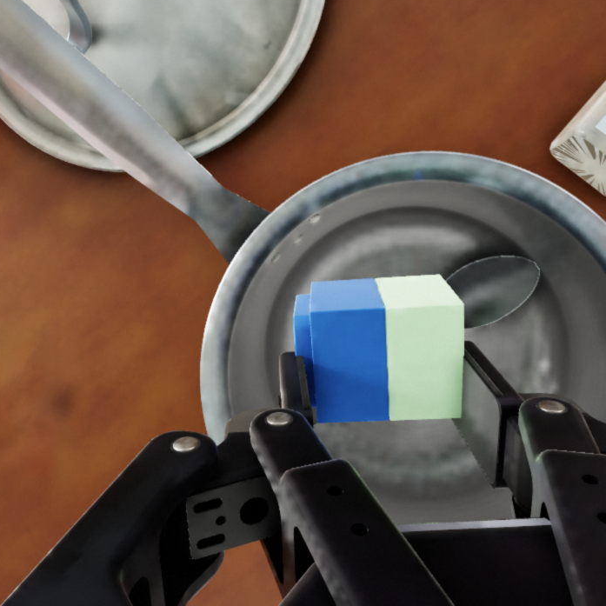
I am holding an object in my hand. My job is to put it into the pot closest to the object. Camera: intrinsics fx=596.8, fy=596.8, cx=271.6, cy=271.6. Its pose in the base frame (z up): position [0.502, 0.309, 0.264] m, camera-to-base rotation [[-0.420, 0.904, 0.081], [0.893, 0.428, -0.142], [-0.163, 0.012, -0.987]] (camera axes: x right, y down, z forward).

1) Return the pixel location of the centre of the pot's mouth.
[423, 383]
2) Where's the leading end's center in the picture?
[376, 326]
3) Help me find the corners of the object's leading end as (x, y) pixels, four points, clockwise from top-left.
[311, 281], [439, 274], [441, 371], [317, 376]
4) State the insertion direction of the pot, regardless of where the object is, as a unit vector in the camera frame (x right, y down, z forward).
[0.16, -0.01, 0.99]
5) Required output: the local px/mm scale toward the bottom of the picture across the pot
3.0
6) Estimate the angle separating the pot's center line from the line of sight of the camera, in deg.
12.0 degrees
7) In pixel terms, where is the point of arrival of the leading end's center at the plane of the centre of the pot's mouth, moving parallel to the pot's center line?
[376, 321]
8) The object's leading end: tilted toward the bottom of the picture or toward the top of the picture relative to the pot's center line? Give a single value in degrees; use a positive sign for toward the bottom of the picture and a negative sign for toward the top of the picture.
-12.8
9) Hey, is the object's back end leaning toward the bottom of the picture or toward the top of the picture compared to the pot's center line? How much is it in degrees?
down, 12.8 degrees
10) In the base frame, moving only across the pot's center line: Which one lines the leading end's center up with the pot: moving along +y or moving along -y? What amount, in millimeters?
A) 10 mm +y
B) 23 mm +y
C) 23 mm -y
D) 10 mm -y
B
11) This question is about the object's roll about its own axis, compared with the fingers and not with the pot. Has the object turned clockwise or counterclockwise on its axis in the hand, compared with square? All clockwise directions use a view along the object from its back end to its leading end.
counterclockwise
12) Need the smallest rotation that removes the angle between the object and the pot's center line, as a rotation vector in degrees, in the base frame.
[10, -10, 0]
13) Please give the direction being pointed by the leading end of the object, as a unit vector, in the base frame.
[-0.16, -0.17, -0.97]
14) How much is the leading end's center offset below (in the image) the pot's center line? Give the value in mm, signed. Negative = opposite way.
-20
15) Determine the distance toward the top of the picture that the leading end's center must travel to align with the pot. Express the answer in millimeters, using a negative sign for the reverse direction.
-20
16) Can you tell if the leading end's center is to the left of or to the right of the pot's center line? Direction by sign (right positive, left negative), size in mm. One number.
-16
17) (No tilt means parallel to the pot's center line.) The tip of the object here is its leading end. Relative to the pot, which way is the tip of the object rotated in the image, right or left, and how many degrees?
Left, 4.7 degrees
